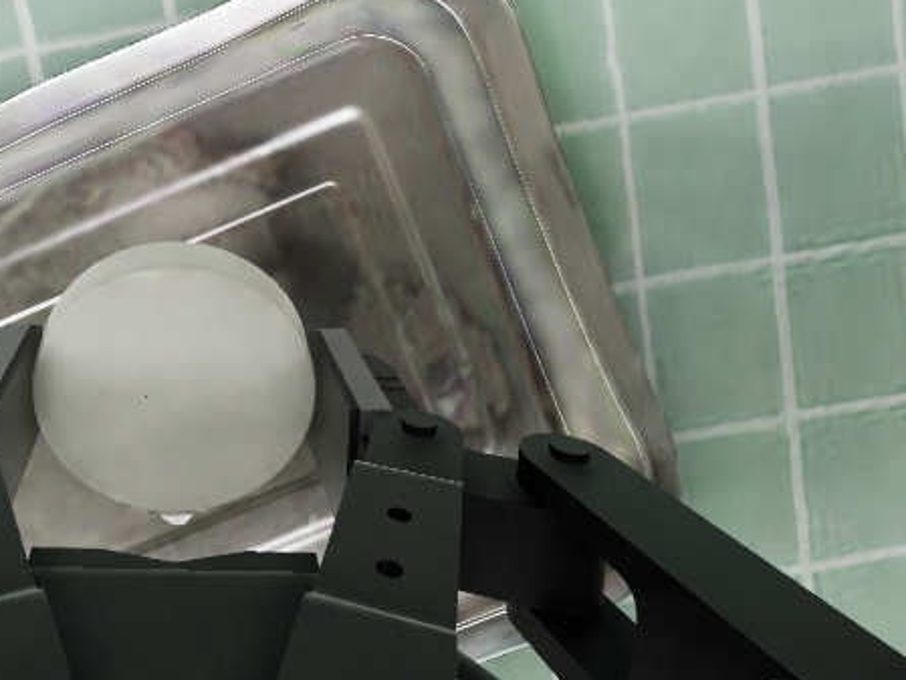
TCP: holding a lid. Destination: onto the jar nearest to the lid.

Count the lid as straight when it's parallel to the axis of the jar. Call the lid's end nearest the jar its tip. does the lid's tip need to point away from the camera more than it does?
yes
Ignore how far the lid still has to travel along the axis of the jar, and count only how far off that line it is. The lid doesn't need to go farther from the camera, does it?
Yes, it does.
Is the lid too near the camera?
Yes
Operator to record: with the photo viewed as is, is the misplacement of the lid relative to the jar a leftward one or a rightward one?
Rightward
